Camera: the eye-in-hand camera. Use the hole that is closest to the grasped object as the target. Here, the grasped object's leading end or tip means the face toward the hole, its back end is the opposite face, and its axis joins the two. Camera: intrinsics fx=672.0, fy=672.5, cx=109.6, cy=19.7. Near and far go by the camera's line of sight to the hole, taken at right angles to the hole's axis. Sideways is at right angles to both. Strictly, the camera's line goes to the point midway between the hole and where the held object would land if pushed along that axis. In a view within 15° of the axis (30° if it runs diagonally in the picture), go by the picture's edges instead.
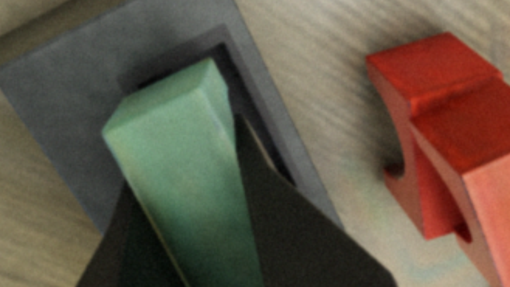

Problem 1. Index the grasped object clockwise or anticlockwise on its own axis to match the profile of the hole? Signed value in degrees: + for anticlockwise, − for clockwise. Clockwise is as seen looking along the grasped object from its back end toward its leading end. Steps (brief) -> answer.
Across its leading end, its midline runs from (171,184) to (260,147)
Matched to the hole, that would run from (170,182) to (262,149)
So it's rolled about 3° anticlockwise
Final answer: -3

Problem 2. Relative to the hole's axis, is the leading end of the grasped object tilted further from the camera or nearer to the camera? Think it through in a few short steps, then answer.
Leading end at (215,166)
20 mm back along its center line: (207,196)
If it were straight, that would be at (232,210)
The difference has a component of 17.9 px nearer to the camera
At about 2.95 px/mm, that's 17.9 / 2.95 = 6.1 mm
Its back end leans asin(6.1 / 20) = 18° that way, so its leading end points further from the camera
Final answer: Further

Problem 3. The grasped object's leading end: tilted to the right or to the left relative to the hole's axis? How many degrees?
14° right

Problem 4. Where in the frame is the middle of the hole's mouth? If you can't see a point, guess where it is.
(218,140)

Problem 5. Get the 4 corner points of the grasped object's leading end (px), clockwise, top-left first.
(123,97), (211,55), (309,236), (218,269)

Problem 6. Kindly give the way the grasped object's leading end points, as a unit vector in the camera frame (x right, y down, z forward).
[0.25, -0.20, 0.95]

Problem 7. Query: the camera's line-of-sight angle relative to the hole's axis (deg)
36

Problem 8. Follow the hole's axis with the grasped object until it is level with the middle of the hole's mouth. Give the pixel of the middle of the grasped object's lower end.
(205,141)
